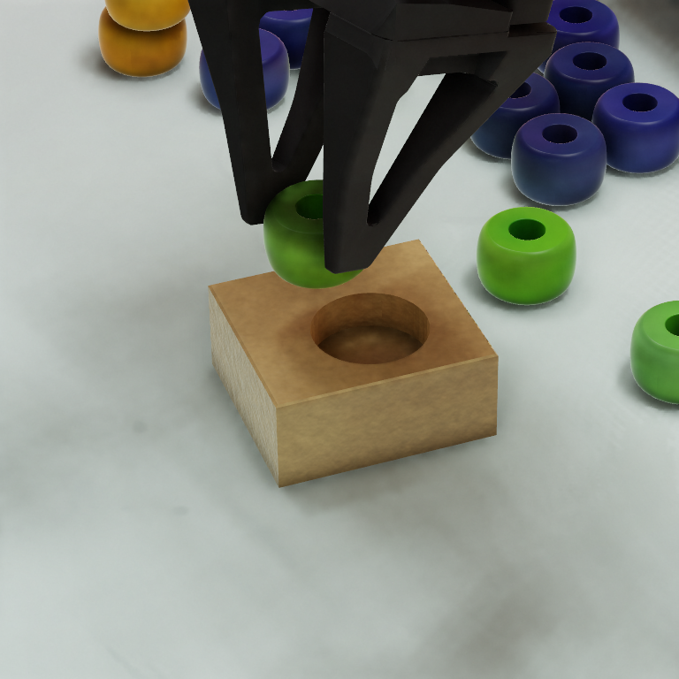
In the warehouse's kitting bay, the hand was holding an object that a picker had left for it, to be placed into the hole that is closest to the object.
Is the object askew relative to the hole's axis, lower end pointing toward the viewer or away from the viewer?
away

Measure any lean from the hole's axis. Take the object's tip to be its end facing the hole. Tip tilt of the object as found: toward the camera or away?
As found, the tip is tilted 4° away from the camera.

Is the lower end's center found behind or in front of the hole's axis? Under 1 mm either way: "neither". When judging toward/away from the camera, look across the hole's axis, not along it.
behind

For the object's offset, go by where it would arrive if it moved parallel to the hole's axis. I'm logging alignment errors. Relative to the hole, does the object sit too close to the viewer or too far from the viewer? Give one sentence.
It sits too far from the viewer.

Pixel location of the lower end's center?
(320, 261)

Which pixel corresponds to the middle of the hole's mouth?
(370, 327)

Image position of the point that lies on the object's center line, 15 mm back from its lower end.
(316, 216)

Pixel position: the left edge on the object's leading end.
(271, 264)

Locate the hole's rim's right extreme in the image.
(429, 326)

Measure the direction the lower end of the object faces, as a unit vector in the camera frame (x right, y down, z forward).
[0.06, 0.76, 0.65]

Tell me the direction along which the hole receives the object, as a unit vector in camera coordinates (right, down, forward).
[0.02, 0.80, 0.60]

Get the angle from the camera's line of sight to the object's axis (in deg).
51 deg

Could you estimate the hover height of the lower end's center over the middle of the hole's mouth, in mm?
17.0 mm

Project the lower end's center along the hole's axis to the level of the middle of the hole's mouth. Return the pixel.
(321, 313)

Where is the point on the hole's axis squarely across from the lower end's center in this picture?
(369, 276)
